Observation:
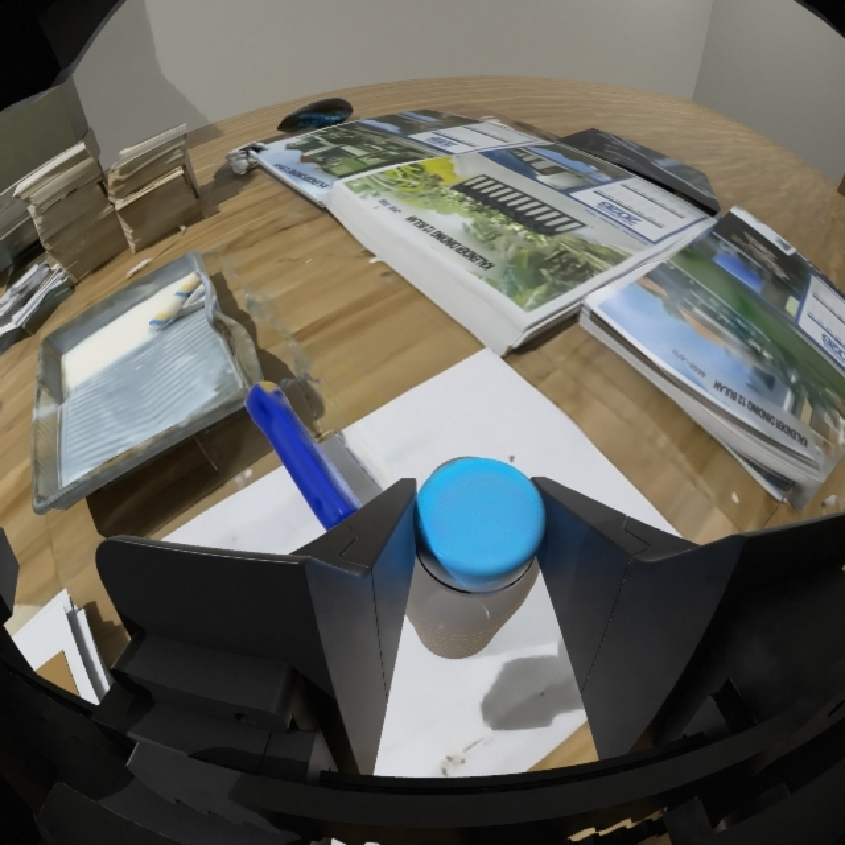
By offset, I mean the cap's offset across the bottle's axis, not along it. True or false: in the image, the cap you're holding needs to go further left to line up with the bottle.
True

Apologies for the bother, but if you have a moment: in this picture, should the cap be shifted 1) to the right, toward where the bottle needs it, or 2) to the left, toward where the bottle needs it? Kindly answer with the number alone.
2

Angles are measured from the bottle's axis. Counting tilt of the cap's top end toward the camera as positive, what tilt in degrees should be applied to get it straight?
7°

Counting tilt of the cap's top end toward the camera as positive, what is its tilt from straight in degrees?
-7°

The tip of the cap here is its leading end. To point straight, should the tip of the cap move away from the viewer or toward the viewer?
away

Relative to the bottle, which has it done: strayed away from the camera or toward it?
toward

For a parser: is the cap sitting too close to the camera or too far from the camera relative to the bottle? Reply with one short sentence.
It is too close to the camera.

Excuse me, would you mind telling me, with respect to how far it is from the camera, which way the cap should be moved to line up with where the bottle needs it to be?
Farther from the camera
